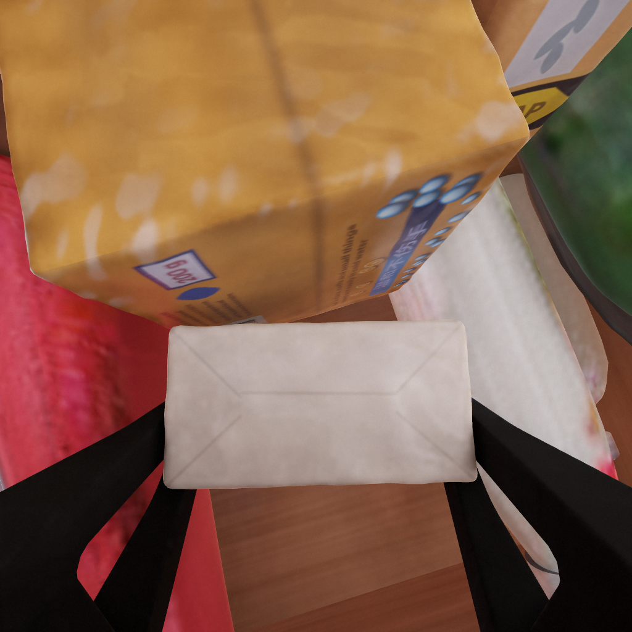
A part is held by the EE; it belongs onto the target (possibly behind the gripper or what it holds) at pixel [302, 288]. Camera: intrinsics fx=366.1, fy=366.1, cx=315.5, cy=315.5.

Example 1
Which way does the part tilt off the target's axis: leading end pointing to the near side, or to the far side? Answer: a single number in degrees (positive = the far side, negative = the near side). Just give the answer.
-2
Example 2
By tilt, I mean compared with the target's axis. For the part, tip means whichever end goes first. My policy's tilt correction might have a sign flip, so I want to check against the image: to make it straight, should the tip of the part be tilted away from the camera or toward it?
The tip should be tilted away from the camera.
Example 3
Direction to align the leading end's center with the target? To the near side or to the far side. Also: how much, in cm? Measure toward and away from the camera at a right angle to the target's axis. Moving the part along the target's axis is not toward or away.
1.53 cm to the near side
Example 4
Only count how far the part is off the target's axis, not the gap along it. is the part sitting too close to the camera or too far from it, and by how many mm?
too far from the camera, 15.3 mm
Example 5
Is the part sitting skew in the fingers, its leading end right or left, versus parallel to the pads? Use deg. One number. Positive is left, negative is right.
+1
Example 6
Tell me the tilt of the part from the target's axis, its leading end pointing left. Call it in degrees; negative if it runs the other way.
-15
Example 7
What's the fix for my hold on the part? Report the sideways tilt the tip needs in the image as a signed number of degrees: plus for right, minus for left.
-15°
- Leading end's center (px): (316, 333)
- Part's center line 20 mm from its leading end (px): (318, 395)
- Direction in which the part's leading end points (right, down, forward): [-0.02, -0.99, 0.15]
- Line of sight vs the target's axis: 75 degrees
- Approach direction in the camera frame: [-0.29, -0.94, 0.18]
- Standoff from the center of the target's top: 1.19 cm
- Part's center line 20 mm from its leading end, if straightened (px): (334, 392)
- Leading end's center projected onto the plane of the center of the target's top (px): (306, 299)
